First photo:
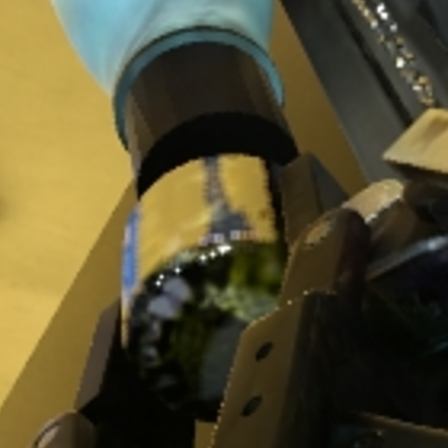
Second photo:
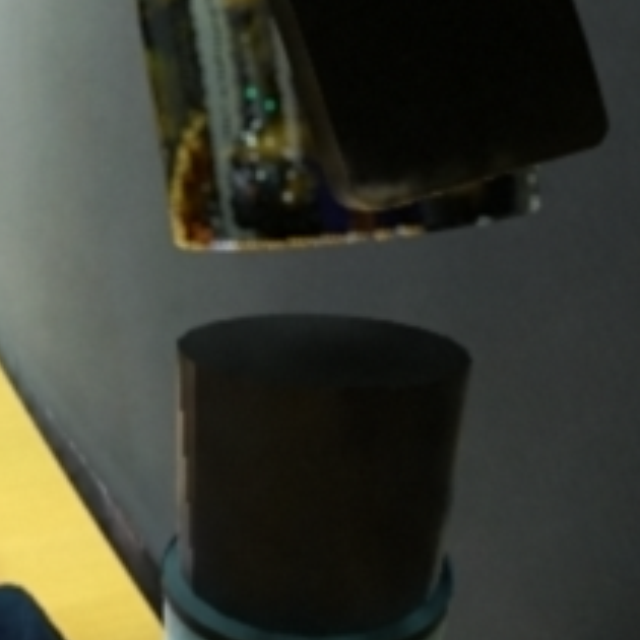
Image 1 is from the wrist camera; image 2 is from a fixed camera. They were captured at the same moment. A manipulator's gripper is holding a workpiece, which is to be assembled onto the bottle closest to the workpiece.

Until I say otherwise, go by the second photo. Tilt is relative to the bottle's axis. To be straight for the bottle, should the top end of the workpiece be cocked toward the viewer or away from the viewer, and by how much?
Away from the viewer, 3°
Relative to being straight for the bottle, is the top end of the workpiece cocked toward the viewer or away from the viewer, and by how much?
Toward the viewer, 3°
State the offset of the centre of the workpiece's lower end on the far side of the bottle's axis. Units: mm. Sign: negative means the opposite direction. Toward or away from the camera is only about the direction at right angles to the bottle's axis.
-2.7
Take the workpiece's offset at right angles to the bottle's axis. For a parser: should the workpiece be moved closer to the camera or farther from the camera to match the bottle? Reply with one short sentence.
It should be moved farther from the camera.
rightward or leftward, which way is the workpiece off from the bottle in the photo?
rightward
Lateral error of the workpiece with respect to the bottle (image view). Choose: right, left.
Right
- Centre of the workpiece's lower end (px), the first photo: (227, 245)
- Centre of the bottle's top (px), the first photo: (220, 184)
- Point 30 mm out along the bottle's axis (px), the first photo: (249, 282)
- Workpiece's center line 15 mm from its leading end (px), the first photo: (233, 291)
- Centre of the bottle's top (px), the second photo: (323, 342)
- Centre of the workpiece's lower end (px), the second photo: (358, 219)
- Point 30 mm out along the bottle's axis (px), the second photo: (328, 73)
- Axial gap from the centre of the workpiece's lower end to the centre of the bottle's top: 14.1 mm
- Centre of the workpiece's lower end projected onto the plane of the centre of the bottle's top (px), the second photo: (353, 349)
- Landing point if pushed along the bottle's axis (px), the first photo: (215, 202)
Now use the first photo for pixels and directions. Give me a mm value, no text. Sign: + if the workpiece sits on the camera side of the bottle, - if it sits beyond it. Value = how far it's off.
-3.8
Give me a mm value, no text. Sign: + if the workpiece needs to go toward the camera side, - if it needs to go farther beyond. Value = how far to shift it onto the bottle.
3.8
